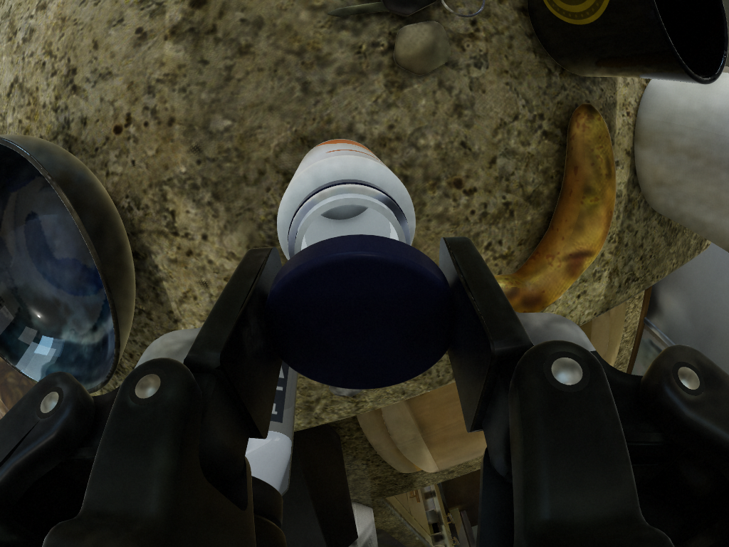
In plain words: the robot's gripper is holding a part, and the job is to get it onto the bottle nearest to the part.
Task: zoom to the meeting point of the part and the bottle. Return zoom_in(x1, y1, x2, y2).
zoom_in(220, 110, 560, 450)
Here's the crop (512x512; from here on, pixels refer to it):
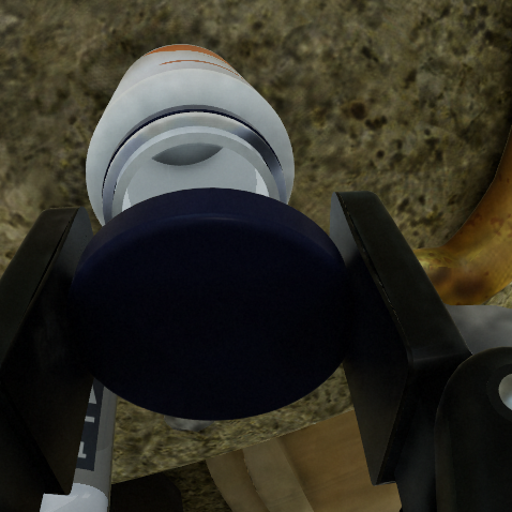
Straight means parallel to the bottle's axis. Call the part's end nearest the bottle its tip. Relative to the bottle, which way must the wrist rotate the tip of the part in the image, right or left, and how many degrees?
Left, 7 degrees
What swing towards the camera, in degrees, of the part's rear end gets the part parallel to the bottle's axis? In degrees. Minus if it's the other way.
8
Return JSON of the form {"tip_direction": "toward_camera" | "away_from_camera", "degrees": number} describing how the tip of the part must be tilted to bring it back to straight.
{"tip_direction": "away_from_camera", "degrees": 8}
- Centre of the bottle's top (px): [196, 214]
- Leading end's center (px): [211, 307]
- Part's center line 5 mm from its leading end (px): [211, 333]
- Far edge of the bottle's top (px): [208, 286]
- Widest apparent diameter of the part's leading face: 274 px
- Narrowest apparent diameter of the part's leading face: 204 px
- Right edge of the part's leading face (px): [349, 295]
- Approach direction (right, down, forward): [-0.10, -0.46, 0.88]
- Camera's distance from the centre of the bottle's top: 9.7 cm
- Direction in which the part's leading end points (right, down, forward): [-0.01, -0.60, 0.80]
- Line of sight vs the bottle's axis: 24°
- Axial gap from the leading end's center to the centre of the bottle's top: 31.6 mm
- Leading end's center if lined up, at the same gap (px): [211, 307]
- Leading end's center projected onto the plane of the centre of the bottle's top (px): [196, 214]
